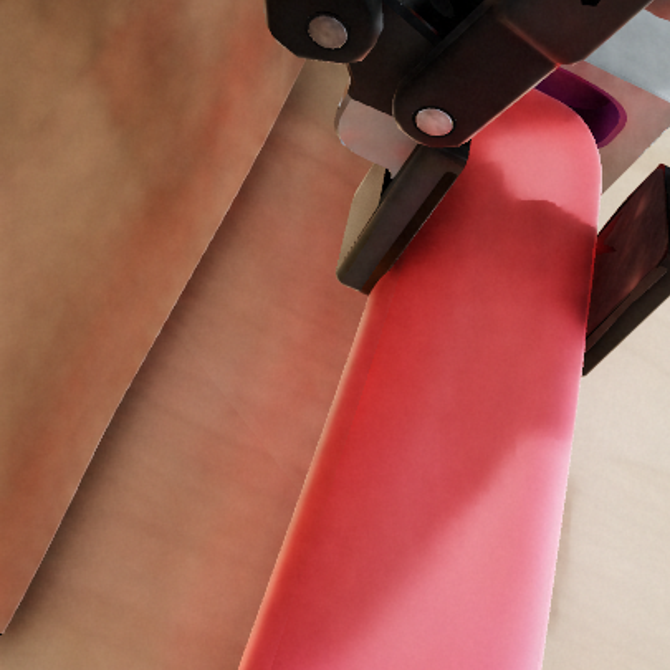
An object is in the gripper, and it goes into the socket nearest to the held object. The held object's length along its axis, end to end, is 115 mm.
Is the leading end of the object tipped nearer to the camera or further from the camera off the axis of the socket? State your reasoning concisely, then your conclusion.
Leading end at [523, 100]
50 mm back along its center line: [471, 323]
If it were straight, that would be at [472, 312]
The difference has a component of 12.1 px further from the camera
At about 2.93 px/mm, that's 12.1 / 2.93 = 4.1 mm
Its back end leans asin(4.1 / 50) = 5° that way, so its leading end points nearer to the camera
Answer: nearer
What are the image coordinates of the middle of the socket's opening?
[534, 96]
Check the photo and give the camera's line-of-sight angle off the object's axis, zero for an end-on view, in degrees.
51
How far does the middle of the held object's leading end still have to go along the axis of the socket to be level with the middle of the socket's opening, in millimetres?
2.4 mm
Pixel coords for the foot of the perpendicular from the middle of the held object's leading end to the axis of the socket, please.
[532, 105]
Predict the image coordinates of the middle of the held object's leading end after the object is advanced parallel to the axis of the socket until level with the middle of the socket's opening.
[525, 92]
